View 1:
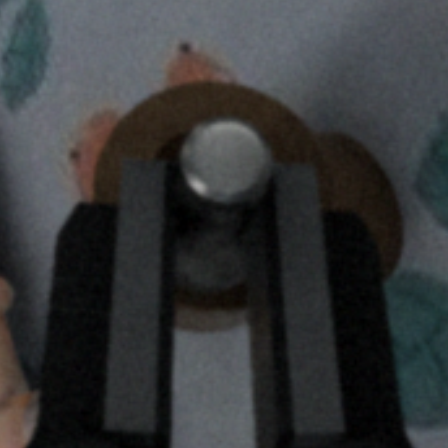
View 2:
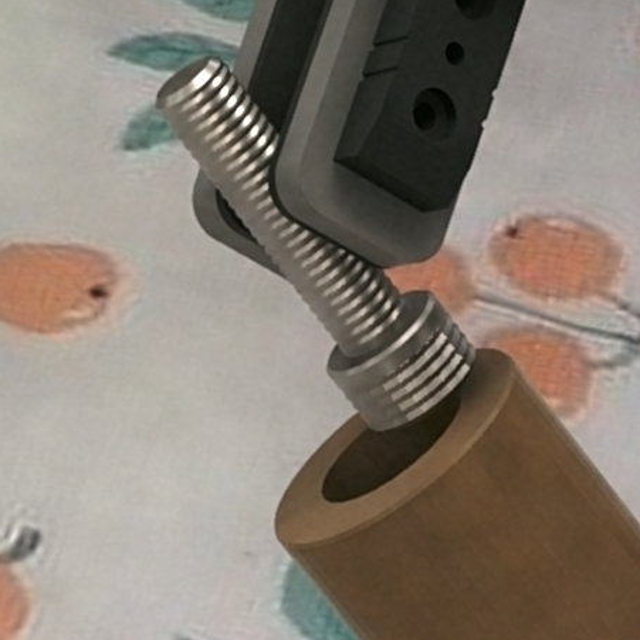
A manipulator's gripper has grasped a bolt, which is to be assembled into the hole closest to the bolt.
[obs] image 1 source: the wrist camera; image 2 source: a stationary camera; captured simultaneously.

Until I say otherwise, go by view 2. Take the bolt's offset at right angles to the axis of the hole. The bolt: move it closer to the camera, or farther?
Closer
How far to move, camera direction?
3 mm toward the camera.
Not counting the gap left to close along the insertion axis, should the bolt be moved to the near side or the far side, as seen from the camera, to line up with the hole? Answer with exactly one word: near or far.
near
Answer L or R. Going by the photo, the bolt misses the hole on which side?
R
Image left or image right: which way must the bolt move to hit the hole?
Image left
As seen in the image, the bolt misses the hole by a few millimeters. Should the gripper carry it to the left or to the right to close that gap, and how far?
To the left, 7 mm
